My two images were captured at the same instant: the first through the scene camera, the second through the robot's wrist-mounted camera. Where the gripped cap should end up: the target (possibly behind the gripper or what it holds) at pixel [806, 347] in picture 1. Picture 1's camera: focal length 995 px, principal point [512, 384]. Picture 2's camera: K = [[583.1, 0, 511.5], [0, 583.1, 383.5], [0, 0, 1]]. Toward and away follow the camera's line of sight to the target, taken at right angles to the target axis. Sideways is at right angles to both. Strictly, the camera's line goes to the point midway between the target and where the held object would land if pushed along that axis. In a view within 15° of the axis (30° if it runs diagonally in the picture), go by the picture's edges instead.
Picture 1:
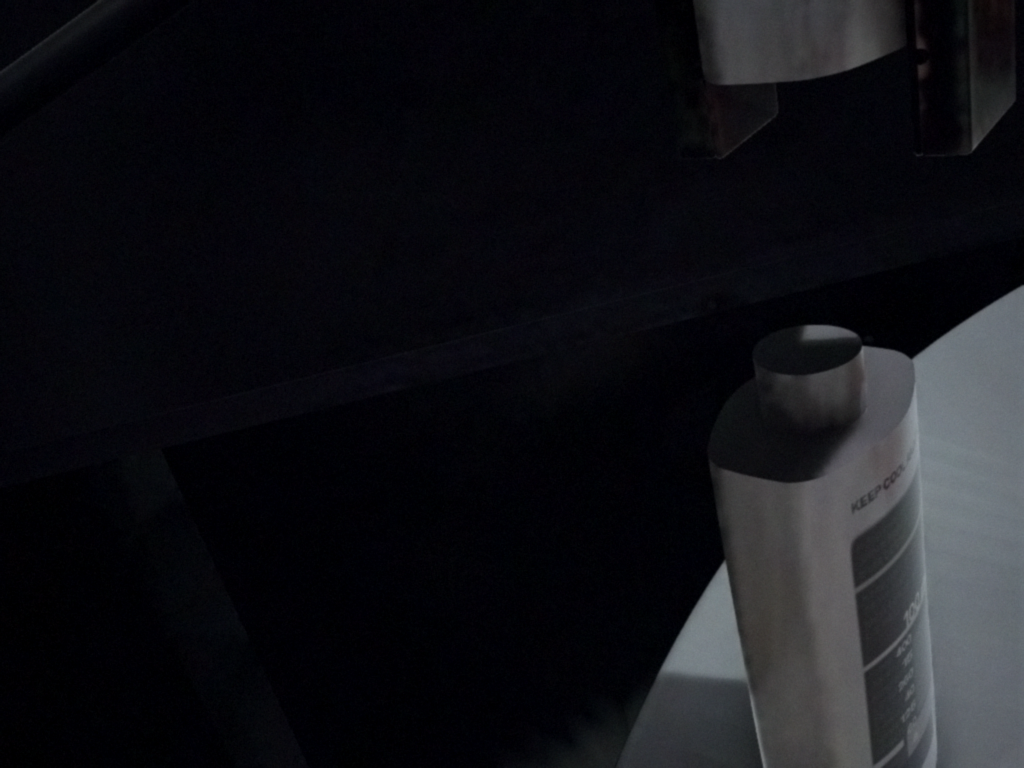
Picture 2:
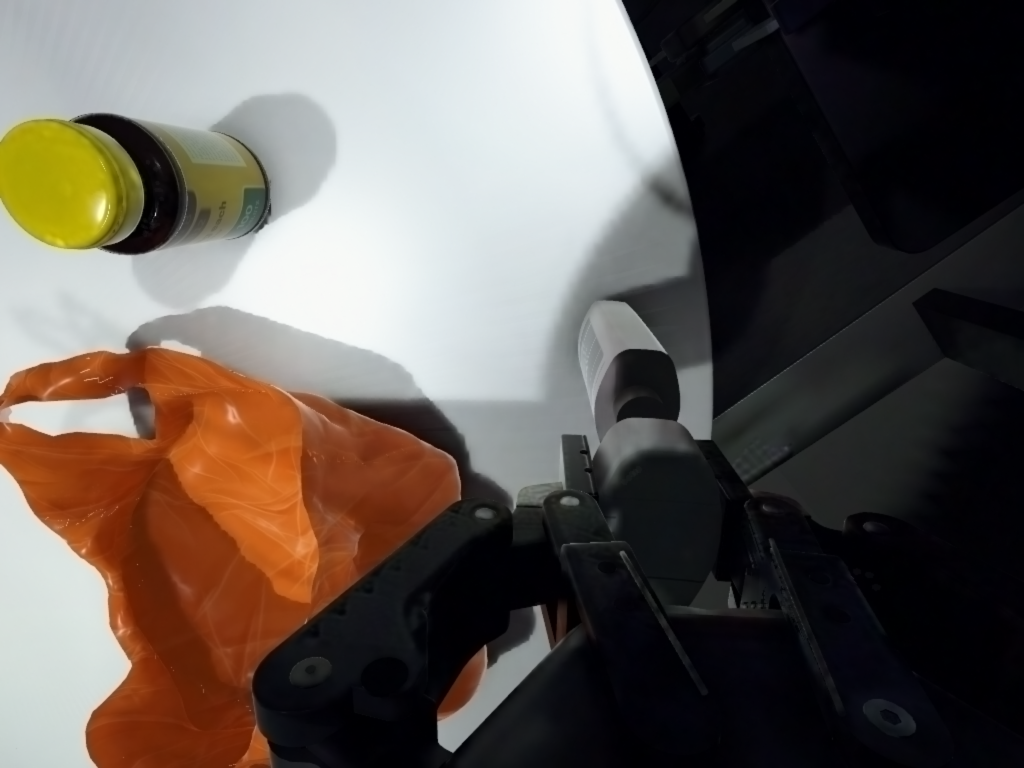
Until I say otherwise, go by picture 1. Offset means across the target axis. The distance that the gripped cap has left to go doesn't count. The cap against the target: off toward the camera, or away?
toward the camera
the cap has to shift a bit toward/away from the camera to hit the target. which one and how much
away, 2 mm
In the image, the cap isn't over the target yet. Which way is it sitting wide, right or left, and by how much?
Right, 9 mm
